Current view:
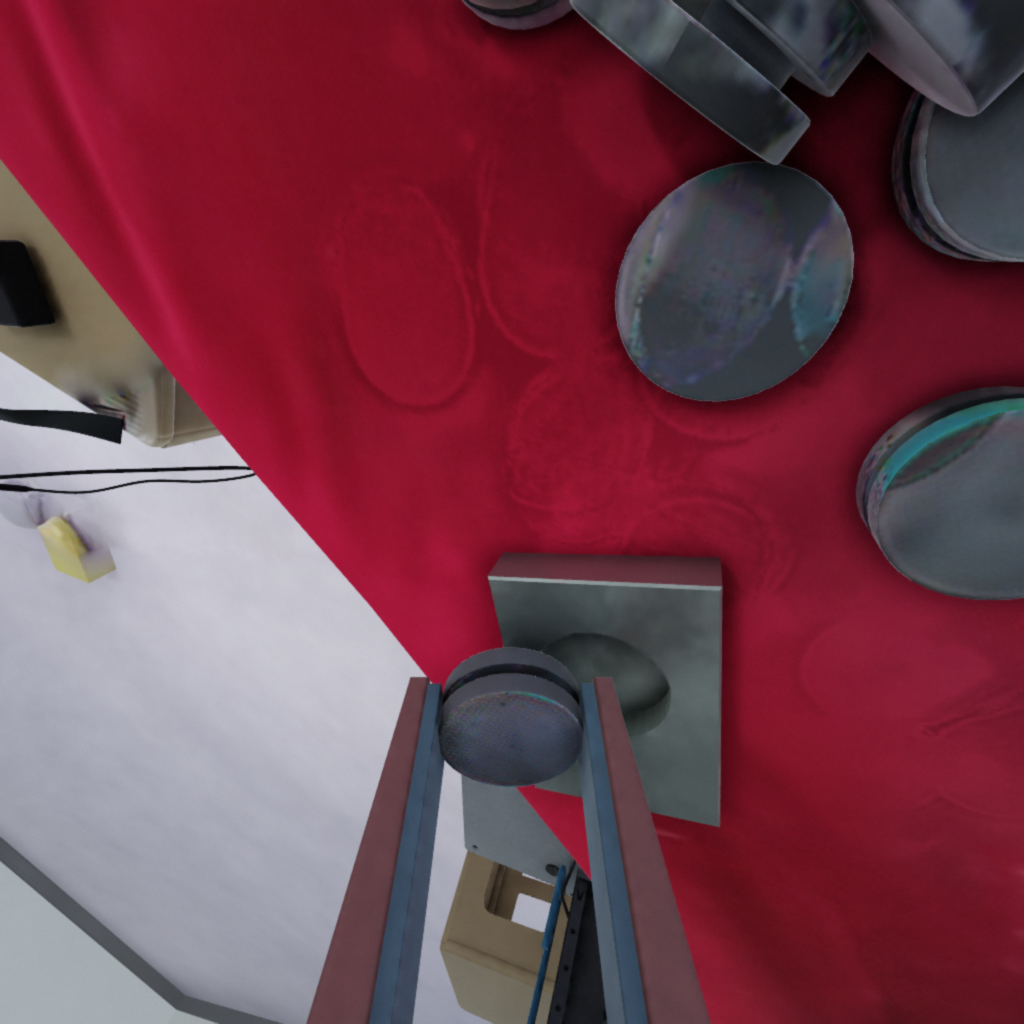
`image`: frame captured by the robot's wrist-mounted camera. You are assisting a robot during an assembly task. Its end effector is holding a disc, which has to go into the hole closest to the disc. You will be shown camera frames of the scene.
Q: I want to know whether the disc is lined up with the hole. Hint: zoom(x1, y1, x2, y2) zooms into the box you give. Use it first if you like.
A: zoom(280, 390, 760, 870)
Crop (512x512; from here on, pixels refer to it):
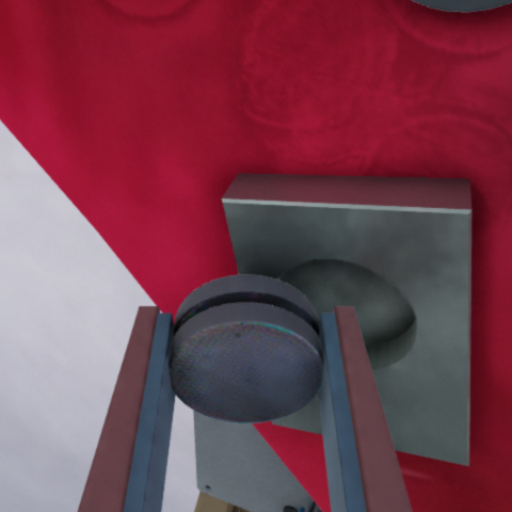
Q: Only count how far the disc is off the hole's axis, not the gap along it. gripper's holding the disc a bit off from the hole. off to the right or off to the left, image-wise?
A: to the left
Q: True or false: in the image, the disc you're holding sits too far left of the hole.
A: True
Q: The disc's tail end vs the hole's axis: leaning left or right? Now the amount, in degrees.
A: right, 18.7 degrees
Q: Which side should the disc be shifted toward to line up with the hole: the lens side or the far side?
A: the lens side
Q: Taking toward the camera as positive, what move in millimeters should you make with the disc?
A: 4 mm
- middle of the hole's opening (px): (340, 317)
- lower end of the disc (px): (246, 326)
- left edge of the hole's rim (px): (271, 289)
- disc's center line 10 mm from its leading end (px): (246, 364)
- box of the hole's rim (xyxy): [270, 258, 416, 369]
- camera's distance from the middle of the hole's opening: 12.9 cm
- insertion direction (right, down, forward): [0.33, -0.44, 0.84]
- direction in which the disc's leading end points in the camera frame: [0.01, -0.48, 0.88]
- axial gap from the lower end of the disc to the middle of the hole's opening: 9 mm
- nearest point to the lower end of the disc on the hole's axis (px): (332, 349)
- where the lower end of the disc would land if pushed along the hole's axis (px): (259, 297)
